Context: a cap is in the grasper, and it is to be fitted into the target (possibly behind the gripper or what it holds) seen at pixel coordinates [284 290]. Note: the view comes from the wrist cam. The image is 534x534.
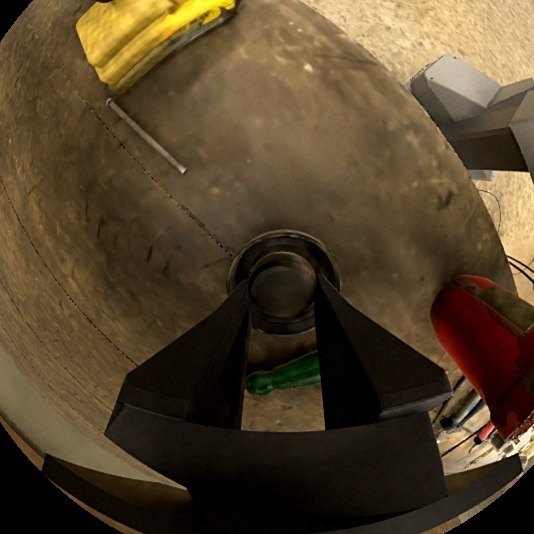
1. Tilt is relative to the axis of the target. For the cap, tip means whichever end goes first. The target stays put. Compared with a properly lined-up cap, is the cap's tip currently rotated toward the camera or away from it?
The tip is rotated 9° toward the camera.
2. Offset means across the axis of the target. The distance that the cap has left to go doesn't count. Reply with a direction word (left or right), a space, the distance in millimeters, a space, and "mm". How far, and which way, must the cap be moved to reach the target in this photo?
right 1.1 mm
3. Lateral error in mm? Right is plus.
-1.1 mm
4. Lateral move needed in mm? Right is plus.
1.1 mm
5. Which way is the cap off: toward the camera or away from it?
Toward the camera, 9.3 mm.
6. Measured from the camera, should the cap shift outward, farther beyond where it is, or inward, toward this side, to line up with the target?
Outward
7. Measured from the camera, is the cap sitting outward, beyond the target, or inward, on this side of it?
Inward
